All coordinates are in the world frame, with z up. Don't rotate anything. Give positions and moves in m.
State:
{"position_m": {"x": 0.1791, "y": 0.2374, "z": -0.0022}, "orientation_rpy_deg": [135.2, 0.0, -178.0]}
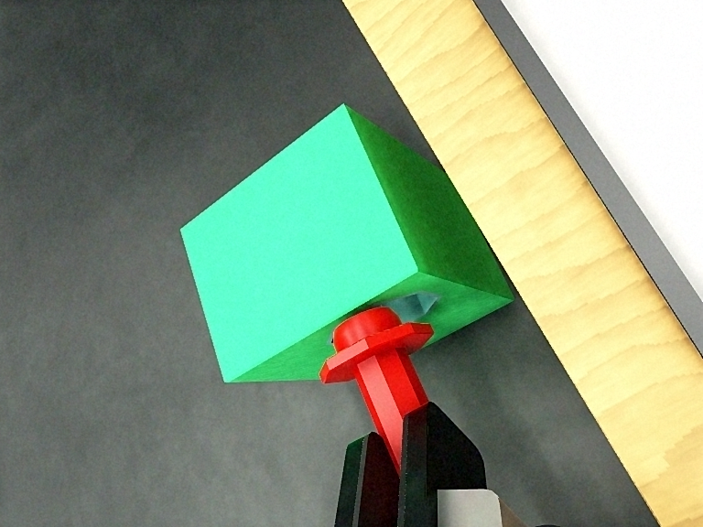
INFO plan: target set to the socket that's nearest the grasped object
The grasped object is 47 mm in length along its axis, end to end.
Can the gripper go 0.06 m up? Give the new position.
{"x": 0.1791, "y": 0.2374, "z": 0.0578}
